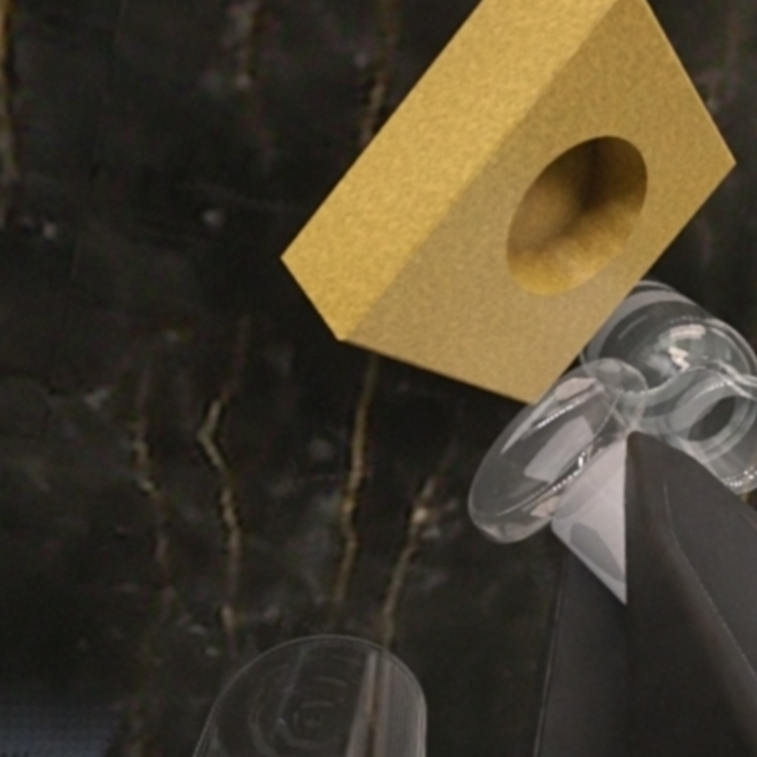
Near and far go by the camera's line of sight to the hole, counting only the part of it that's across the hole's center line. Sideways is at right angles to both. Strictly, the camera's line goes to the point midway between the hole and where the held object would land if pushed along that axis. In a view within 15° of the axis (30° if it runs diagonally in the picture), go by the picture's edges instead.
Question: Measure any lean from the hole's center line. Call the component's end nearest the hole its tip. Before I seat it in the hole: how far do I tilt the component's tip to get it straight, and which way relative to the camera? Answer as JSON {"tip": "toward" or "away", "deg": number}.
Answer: {"tip": "away", "deg": 6}
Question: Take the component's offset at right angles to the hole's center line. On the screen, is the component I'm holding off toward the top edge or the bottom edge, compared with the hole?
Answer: bottom
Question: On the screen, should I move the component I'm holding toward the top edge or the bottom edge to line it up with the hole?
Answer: top
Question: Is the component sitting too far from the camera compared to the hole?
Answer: No
